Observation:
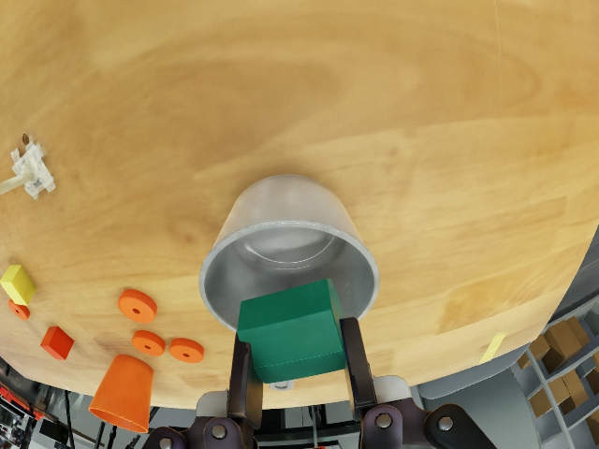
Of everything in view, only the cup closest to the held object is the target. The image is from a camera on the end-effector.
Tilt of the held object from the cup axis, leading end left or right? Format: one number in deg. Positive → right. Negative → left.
0
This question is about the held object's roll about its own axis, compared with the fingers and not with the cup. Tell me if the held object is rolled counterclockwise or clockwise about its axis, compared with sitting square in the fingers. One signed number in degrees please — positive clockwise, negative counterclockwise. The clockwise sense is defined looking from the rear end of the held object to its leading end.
-13
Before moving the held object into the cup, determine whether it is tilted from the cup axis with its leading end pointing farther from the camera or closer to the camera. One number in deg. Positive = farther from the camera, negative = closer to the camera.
0
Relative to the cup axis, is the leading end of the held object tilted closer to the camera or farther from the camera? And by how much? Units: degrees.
0°
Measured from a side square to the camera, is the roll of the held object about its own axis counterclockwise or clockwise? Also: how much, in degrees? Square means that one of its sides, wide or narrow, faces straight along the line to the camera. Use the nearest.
counterclockwise, 18°
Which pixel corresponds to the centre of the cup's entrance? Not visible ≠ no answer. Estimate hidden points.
[289, 297]
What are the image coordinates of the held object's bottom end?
[296, 299]
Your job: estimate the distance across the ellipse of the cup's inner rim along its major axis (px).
169 px
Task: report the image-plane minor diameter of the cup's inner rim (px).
114 px
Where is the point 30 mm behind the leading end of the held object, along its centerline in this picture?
[299, 354]
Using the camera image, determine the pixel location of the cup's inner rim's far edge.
[291, 342]
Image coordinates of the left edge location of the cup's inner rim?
[206, 298]
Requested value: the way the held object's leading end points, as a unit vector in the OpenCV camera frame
[-0.05, -0.55, 0.83]
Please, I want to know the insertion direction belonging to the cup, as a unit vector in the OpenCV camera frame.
[-0.04, -0.56, 0.83]
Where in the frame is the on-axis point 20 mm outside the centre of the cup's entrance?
[290, 332]
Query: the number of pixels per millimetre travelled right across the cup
2.1
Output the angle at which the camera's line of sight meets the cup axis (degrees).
49°
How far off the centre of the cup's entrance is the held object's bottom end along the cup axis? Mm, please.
1.2 mm
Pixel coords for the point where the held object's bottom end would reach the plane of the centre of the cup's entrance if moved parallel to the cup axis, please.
[296, 297]
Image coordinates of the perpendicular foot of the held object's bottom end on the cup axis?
[289, 299]
